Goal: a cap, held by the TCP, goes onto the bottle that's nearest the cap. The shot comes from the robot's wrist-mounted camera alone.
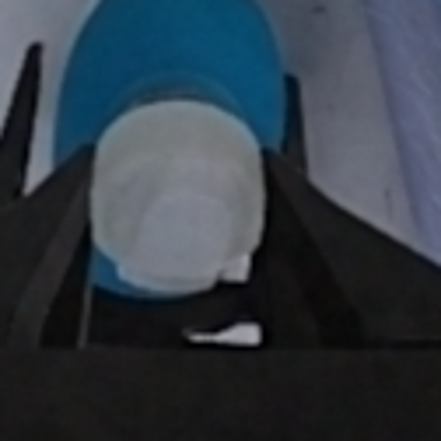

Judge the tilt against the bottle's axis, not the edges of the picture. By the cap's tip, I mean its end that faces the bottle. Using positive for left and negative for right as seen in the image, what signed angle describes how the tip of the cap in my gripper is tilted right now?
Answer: -7.9°
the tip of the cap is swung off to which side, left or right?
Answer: right
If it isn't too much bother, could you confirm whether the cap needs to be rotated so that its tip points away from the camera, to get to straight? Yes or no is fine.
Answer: Yes
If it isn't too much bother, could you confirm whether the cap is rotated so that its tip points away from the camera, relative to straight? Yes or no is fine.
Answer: No
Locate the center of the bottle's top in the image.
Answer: [176, 158]
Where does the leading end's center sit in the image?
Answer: [178, 166]
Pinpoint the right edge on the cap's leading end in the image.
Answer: [261, 157]
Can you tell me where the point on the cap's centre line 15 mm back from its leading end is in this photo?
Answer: [177, 223]
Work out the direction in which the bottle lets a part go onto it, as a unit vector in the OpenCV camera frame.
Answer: [-0.11, -0.23, 0.97]
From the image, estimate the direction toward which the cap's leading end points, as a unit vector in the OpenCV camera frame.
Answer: [-0.04, -0.64, 0.77]
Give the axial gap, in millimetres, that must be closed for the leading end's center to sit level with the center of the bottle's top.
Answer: Hard to tell from this far: about 0 to 10 mm. A closer look would settle it.
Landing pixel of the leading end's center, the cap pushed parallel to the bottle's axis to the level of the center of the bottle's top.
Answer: [176, 156]
